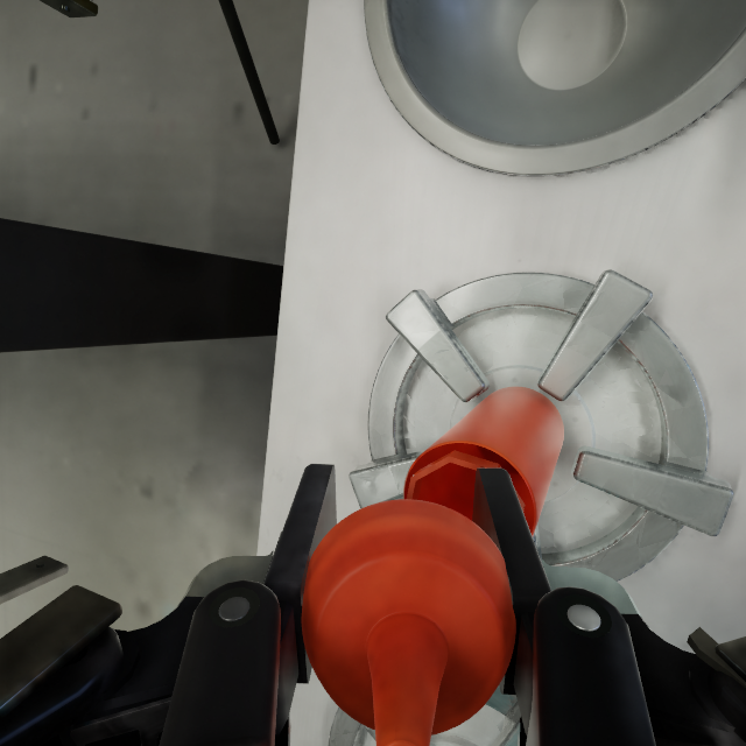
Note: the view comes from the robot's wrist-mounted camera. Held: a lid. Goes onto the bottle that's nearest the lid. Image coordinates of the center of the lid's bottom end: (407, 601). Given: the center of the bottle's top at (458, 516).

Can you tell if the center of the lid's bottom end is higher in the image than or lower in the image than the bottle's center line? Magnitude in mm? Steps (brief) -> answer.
Leading end at (407, 601), bottle at (458, 516)
Gap along the axis ≈ 40.4 mm
Pushed straight on, it lands at (461, 517)
Its miss has a component of 0.7 px down in the image
Scale that way ≈ 4.02 px/mm
Offset = 0.7 / 4.02 = 0.2 mm
=> lower, 0.2 mm
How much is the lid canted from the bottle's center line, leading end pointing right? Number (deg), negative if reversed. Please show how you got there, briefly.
Leading end at (407, 601)
20 mm back along its center line: (410, 679)
If it were straight, that would be at (358, 677)
The difference has a component of 50.5 px right
At about 7.46 px/mm, that's 50.5 / 7.46 = 6.8 mm
Its tail end leans asin(6.8 / 20) = 20° that way, so its leading end points left
=> -20
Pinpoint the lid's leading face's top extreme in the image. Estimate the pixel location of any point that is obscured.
(407, 497)
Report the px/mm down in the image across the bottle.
4.0
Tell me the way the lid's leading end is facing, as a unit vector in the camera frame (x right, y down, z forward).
[0.05, -0.06, 1.00]
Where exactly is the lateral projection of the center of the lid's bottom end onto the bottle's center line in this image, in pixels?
(404, 599)
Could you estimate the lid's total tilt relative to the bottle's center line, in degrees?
20 degrees
